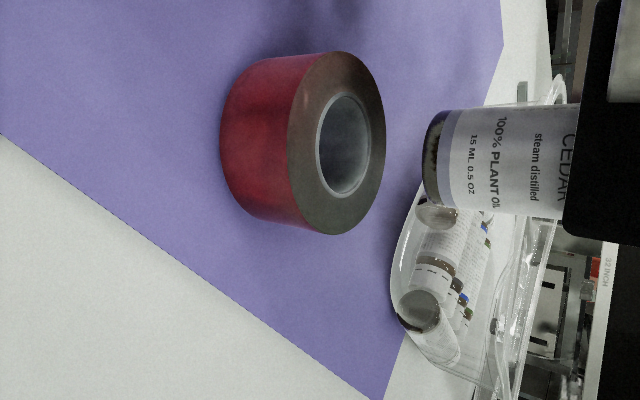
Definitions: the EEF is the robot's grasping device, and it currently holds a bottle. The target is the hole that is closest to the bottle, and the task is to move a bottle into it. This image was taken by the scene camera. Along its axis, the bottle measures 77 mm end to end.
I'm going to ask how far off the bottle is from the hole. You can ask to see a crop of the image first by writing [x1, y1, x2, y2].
[290, 20, 640, 370]
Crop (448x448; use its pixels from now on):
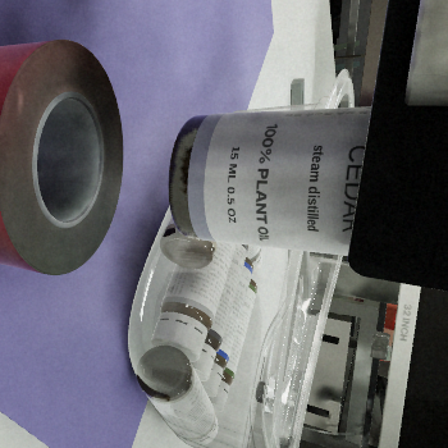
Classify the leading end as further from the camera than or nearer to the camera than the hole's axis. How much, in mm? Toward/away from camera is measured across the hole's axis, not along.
0.5 mm further
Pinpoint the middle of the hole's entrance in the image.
(71, 160)
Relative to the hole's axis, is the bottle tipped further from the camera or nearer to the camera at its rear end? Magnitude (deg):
1° nearer
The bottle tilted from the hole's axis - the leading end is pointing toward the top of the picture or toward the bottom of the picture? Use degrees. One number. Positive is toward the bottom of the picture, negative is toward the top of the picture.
1
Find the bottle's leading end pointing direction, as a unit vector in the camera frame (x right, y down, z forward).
[-0.80, -0.10, 0.60]
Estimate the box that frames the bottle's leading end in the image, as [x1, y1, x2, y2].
[165, 115, 209, 236]
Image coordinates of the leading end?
(189, 177)
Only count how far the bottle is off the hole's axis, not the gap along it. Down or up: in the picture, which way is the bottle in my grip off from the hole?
down
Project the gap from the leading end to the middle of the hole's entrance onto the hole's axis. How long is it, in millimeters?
26.6 mm
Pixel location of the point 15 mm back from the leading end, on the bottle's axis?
(273, 180)
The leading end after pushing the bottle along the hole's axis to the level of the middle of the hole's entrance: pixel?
(72, 171)
